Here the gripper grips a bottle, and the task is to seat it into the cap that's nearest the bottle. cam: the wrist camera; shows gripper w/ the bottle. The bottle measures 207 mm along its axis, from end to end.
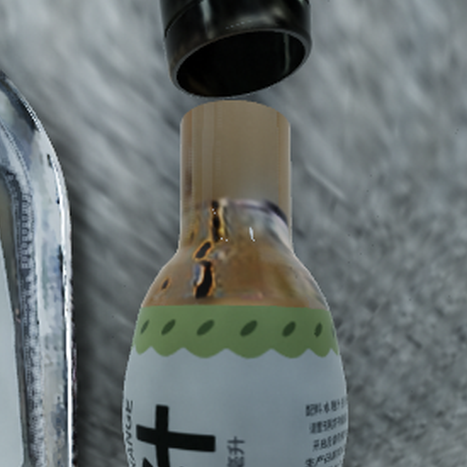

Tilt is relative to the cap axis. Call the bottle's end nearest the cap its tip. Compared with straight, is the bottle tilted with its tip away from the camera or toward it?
It's tilted with its tip away from the camera.

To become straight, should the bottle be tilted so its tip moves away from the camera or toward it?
It should be tilted so its tip moves toward the camera.

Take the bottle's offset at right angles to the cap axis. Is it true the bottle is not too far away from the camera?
No

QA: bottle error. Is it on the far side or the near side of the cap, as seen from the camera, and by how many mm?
Far side, 2.4 mm

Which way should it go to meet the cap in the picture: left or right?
Right

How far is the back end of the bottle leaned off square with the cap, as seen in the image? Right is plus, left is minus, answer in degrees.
-8.5°

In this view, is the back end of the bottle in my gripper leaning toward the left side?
Yes

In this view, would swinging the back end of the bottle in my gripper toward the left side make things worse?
Yes
